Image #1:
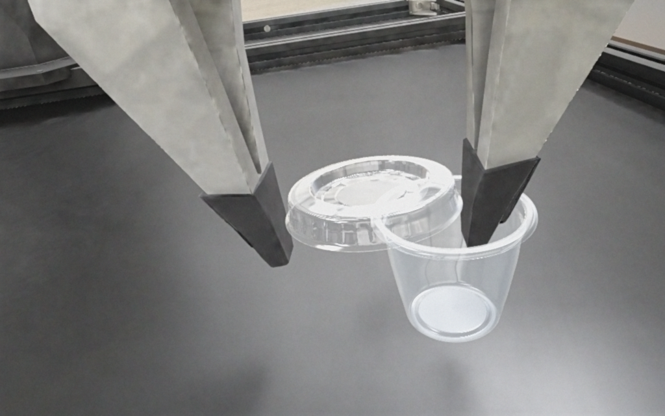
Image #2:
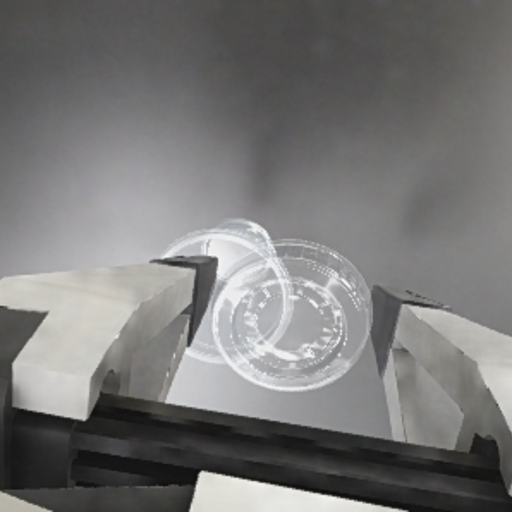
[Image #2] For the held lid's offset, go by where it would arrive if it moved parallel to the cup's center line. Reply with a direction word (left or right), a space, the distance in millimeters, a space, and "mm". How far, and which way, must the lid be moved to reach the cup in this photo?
left 20.8 mm

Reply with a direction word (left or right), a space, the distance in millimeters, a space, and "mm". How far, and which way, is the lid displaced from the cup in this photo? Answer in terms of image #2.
right 20.8 mm

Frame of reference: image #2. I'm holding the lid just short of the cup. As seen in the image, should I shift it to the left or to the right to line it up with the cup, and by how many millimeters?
To the left, 20.8 mm

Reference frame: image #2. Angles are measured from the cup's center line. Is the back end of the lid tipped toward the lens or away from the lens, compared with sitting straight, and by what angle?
Away from the lens, 4°

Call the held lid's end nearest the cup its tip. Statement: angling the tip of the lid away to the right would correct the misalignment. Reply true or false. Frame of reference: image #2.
true

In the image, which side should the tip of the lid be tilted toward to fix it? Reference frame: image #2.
Right

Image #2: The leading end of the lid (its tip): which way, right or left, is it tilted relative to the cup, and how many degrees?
Left, 2°
